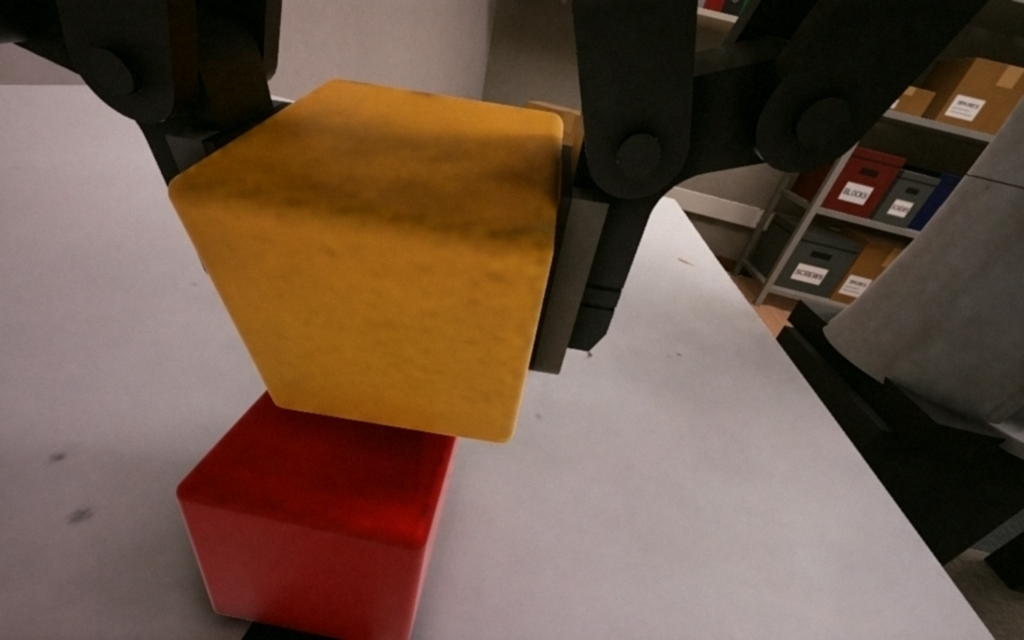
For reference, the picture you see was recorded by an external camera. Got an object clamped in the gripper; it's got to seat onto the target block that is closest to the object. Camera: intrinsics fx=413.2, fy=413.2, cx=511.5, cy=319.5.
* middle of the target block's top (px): [353, 422]
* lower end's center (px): [423, 342]
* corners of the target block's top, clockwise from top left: [306, 342], [470, 379], [424, 543], [168, 488]
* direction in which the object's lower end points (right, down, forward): [-0.11, 0.71, 0.70]
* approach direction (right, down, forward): [-0.21, 0.84, 0.51]
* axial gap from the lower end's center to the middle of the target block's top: 16.7 mm
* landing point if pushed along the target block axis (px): [417, 394]
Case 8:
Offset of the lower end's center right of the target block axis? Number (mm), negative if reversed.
14.3
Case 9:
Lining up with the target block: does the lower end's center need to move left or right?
left
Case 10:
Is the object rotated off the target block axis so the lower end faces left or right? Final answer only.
right
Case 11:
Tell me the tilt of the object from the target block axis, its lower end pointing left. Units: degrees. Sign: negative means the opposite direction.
-7.9
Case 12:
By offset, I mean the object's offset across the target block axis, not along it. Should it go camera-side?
Yes.
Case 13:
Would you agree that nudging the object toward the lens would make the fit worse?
No
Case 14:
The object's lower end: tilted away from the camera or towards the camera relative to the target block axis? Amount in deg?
away, 11.9 deg
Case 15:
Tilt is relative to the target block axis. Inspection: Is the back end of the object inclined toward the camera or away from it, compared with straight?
The back end is inclined 11.9° toward the camera.
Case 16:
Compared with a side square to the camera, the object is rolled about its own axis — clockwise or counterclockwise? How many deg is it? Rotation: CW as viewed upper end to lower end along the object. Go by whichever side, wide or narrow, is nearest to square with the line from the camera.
clockwise, 17.8 deg
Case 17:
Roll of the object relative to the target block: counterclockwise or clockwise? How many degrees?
counterclockwise, 0.7 deg
